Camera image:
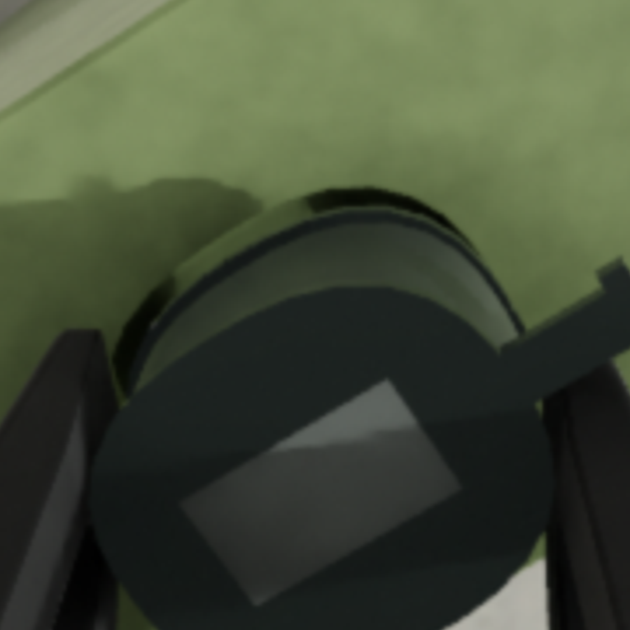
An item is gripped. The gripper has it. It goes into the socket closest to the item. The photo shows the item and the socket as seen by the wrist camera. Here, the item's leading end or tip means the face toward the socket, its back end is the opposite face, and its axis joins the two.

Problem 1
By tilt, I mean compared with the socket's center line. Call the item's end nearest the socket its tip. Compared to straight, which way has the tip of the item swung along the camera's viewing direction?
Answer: Away from the camera

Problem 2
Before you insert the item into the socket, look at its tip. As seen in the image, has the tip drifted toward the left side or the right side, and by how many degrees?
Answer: The right side, 7 degrees

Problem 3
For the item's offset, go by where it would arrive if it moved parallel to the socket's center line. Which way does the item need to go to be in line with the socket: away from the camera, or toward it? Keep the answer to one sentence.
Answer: It needs to go away from the camera.

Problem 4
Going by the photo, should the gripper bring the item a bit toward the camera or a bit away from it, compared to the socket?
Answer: A bit away from the camera, 4 mm.

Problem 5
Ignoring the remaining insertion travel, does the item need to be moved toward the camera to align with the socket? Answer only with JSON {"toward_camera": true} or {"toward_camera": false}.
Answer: {"toward_camera": false}

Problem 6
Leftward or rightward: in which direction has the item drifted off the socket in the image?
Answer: Rightward

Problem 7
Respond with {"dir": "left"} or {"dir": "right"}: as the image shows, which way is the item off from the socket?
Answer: {"dir": "right"}
